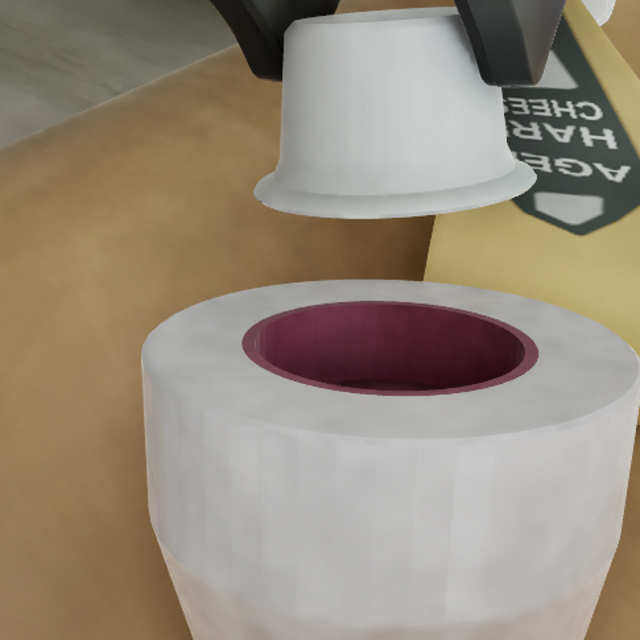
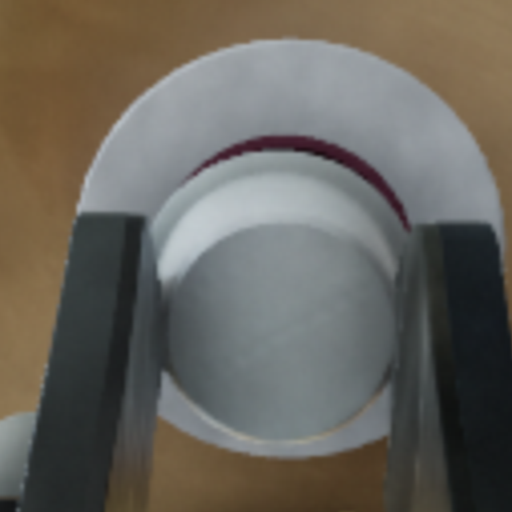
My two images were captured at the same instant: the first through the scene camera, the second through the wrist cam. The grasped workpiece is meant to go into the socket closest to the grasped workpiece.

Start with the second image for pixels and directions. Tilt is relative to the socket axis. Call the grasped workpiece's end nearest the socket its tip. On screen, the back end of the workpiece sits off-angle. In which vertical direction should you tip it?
Down

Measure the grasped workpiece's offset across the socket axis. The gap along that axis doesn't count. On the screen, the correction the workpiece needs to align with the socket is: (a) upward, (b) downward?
(b) downward

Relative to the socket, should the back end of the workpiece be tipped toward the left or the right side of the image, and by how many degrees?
Toward the left side, 4 degrees
